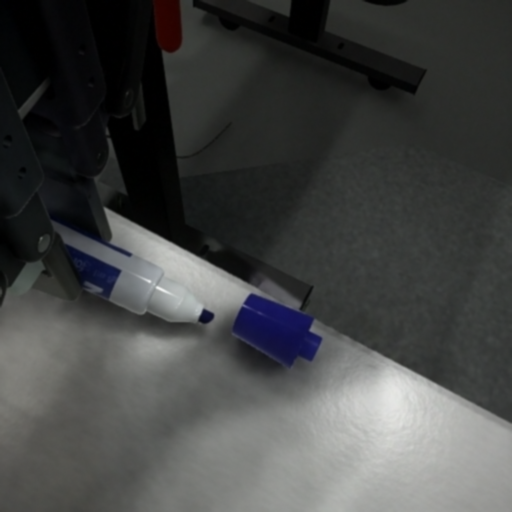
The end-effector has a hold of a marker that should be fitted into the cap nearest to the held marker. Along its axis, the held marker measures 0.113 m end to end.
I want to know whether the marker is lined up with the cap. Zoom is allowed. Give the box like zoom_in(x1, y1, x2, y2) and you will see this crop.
zoom_in(140, 260, 290, 410)
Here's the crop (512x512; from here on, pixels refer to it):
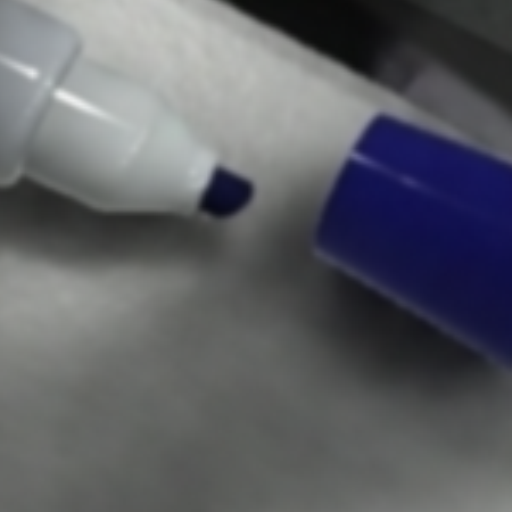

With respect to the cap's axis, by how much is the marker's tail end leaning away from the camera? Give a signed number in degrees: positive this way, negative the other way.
-16

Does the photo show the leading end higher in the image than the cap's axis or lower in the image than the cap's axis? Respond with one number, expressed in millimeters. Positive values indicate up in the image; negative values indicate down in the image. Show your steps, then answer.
Leading end at (249, 201), cap at (347, 181)
Gap along the axis ≈ 7.8 mm
Pushed straight in, it lands at (319, 235)
Its miss has a component of 60.8 px down in the image
Scale that way ≈ 10.12 px/mm
Offset = 60.8 / 10.12 = 6.0 mm
Answer: -6.0

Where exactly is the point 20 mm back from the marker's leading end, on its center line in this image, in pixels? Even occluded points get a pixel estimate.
(67, 114)

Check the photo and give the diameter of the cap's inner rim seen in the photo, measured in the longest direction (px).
135 px

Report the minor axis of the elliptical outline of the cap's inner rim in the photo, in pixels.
20 px

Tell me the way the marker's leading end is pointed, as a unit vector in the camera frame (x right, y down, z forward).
[0.89, 0.44, 0.10]

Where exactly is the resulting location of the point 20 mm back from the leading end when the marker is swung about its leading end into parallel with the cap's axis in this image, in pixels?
(77, 115)

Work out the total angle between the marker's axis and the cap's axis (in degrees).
16°
